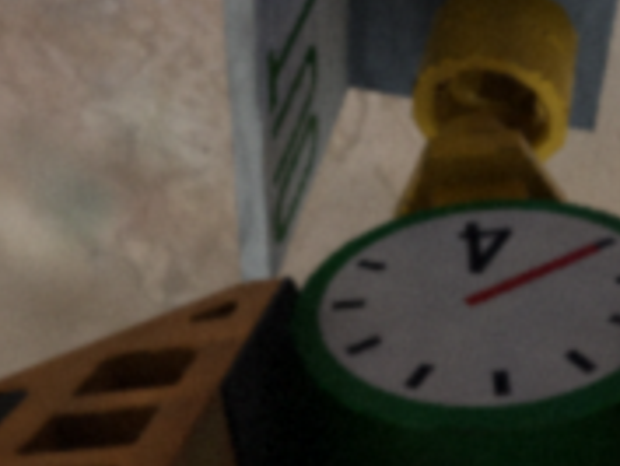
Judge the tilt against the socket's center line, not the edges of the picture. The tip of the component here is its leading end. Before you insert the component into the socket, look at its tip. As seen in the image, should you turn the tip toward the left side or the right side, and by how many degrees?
The right side, 8 degrees

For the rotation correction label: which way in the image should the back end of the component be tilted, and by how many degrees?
Left, 8°

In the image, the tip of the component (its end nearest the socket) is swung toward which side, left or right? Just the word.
left

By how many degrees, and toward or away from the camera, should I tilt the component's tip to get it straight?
25 degrees, toward the camera.

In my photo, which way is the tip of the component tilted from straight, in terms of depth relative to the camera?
Away from the camera

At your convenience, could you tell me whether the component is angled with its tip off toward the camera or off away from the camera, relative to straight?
Away

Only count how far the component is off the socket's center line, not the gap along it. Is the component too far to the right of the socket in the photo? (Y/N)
N

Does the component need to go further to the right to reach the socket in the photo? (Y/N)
Y
